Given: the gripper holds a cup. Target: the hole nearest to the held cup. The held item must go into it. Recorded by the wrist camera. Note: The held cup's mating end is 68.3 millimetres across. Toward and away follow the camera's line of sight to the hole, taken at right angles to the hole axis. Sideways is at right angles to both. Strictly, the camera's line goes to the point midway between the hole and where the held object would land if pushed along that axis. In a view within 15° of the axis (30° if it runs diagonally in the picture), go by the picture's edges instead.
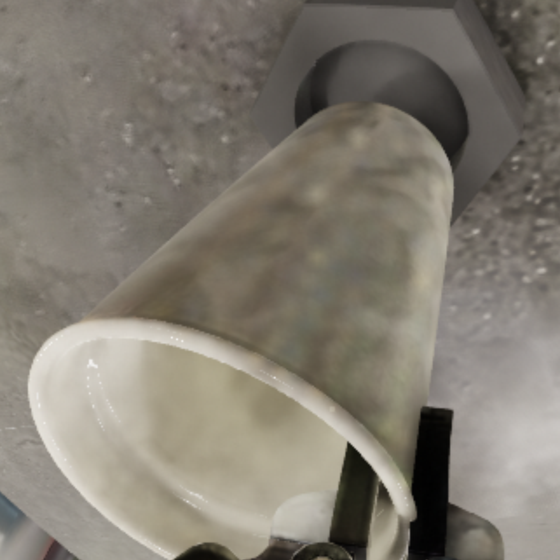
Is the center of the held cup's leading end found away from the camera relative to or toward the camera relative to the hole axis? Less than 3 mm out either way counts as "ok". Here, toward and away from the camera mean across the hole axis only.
Away

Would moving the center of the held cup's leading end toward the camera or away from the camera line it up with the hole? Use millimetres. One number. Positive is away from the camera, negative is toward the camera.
-8

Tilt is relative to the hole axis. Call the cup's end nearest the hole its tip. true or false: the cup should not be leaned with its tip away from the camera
true

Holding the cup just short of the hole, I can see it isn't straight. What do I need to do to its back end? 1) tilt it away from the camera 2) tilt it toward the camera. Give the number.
1

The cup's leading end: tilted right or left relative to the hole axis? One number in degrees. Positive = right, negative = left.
+2

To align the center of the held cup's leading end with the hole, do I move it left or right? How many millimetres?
Left, 6 mm

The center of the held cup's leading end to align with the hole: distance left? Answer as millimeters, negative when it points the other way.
+6

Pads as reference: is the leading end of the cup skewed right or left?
Right

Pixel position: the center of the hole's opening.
[379, 124]

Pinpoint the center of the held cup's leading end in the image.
[369, 179]

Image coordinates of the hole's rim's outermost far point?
[347, 190]

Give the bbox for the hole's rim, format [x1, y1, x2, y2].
[294, 39, 468, 200]

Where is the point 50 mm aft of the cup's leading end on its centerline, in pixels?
[331, 249]

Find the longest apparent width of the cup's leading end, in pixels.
168 px

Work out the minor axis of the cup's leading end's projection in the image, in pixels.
145 px

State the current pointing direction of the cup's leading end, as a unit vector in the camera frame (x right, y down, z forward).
[0.21, -0.46, 0.86]

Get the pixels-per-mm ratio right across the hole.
2.4

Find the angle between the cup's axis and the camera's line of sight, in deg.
31°

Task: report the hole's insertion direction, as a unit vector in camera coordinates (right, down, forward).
[0.20, -0.52, 0.83]

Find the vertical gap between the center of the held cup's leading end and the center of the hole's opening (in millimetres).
27 mm
